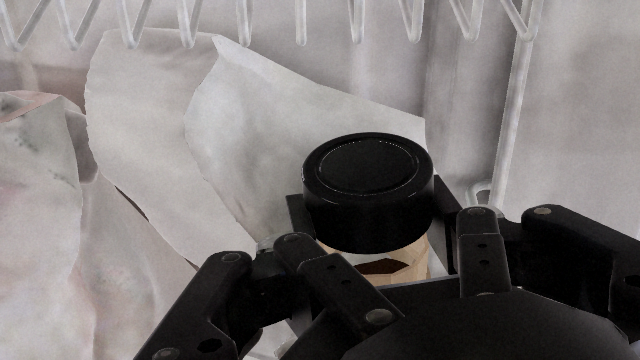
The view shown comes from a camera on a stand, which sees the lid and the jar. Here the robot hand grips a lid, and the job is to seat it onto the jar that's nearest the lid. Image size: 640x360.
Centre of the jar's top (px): [373, 238]
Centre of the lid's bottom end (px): [369, 213]
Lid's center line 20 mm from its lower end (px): [366, 165]
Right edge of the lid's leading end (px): [433, 212]
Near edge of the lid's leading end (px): [366, 255]
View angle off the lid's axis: 53°
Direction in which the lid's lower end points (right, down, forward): [0.08, 0.82, 0.56]
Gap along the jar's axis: 5.2 mm
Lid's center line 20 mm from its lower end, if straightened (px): [371, 167]
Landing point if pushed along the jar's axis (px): [368, 225]
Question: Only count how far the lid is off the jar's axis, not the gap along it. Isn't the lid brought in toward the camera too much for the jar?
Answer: No
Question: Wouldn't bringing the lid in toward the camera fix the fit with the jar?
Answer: Yes
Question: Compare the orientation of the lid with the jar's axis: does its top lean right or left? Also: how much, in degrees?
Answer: Left, 4°
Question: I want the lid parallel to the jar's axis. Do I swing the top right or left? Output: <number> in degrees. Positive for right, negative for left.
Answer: 4
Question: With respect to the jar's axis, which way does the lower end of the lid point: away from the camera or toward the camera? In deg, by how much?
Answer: Toward, 3°
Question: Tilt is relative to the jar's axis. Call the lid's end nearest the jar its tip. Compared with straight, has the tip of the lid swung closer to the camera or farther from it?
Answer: closer
